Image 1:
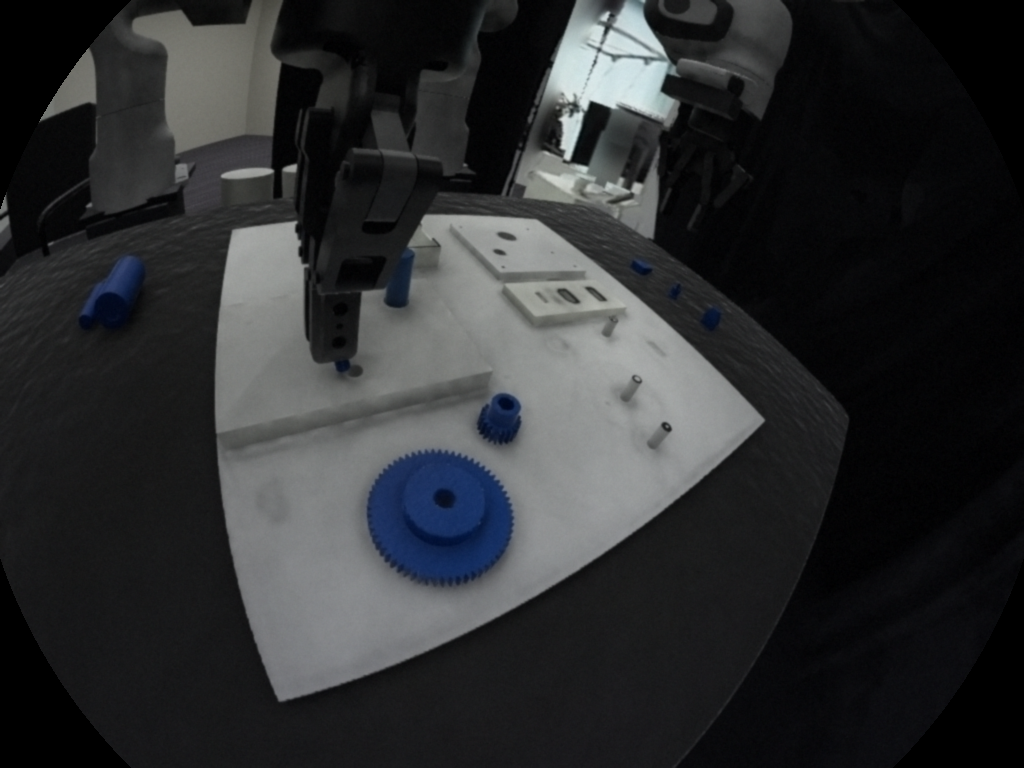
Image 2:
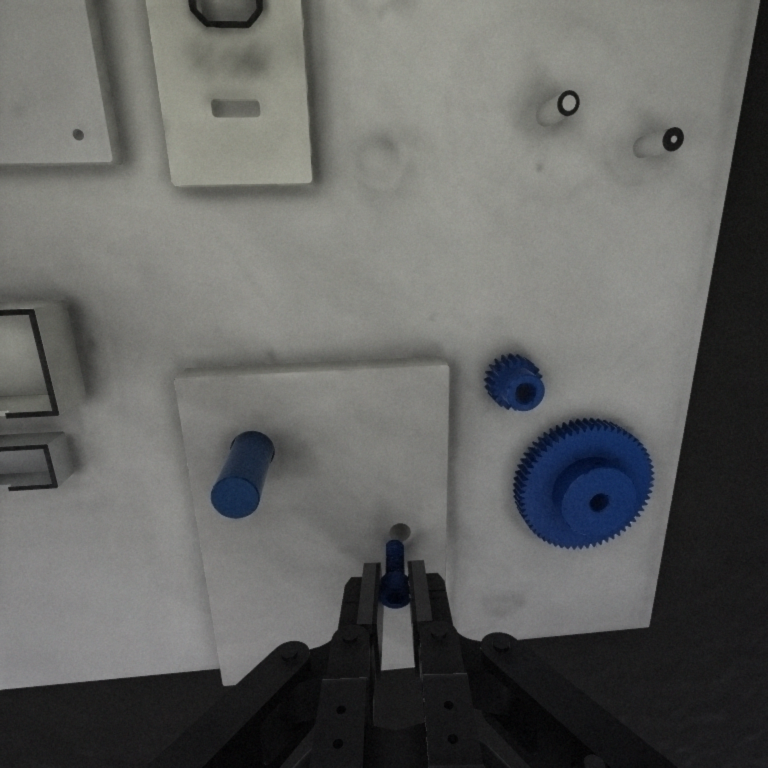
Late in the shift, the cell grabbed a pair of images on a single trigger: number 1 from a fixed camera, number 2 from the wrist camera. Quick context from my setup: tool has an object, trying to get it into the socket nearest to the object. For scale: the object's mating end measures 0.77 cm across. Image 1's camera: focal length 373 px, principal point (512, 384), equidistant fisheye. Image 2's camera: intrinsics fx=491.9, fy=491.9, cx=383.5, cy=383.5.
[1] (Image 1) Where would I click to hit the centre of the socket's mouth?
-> (354, 370)
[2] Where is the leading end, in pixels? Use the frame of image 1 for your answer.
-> (343, 367)
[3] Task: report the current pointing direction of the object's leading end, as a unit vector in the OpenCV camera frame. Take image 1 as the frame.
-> [-0.06, 0.73, 0.68]
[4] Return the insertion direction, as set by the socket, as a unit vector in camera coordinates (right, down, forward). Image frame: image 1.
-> [-0.27, 0.70, 0.66]
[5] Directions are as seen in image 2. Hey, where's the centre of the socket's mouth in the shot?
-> (399, 532)
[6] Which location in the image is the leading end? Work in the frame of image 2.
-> (394, 545)
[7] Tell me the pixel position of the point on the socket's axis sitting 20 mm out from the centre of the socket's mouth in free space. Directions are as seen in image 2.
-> (406, 563)
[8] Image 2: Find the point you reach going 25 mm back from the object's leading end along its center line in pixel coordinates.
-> (395, 595)
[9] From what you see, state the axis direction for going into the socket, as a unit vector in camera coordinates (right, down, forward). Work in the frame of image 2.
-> [-0.09, -0.30, 0.95]
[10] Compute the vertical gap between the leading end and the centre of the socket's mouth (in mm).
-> 1.3 mm
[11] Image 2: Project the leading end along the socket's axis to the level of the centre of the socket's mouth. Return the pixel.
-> (394, 544)
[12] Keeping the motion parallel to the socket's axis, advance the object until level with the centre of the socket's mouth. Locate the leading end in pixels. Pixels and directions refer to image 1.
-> (343, 369)
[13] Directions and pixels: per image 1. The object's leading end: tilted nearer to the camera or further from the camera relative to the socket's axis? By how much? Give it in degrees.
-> Nearer, 4°
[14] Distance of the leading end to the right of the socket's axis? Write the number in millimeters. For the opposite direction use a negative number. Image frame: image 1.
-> -5.8
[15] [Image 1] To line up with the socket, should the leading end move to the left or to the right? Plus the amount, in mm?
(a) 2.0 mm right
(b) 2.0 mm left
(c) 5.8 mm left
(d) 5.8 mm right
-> d
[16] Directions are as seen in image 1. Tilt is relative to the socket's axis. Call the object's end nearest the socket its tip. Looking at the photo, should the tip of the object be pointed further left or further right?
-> It should be pointed further left.
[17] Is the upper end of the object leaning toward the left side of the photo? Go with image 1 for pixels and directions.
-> Yes
